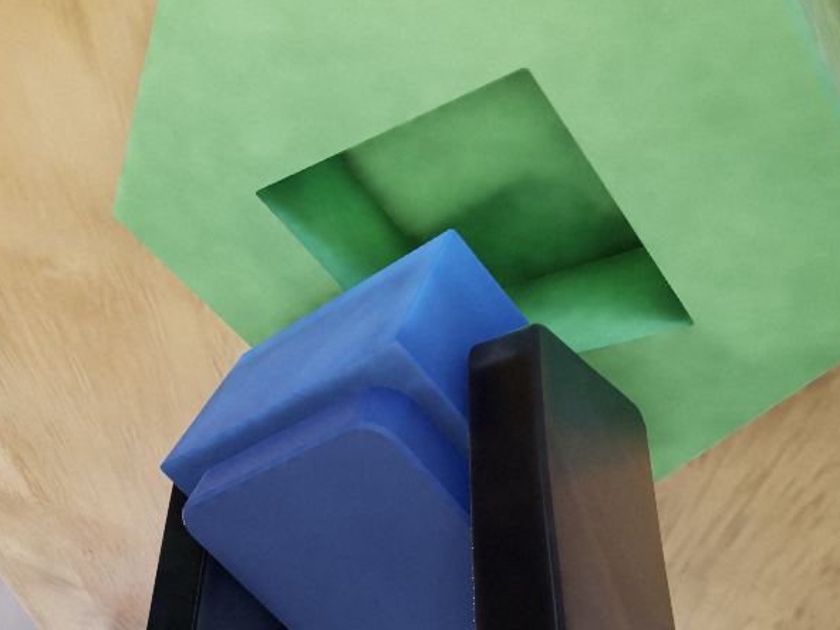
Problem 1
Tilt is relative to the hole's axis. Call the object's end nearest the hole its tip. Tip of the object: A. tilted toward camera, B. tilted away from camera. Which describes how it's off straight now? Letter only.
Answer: B
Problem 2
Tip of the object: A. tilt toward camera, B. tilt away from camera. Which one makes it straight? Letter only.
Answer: A
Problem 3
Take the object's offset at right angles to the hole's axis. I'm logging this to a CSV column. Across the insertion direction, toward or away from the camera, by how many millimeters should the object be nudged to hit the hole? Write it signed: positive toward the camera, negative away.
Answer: 16.5
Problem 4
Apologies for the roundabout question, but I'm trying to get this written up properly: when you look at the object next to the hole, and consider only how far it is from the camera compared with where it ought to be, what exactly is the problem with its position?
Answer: It's too far from the camera
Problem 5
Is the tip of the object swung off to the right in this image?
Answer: Yes.
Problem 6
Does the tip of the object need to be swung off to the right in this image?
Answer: No.
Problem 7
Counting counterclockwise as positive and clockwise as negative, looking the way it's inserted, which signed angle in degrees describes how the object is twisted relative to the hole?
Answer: 7°
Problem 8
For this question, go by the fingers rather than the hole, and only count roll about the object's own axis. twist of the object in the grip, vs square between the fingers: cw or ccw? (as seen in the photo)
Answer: ccw
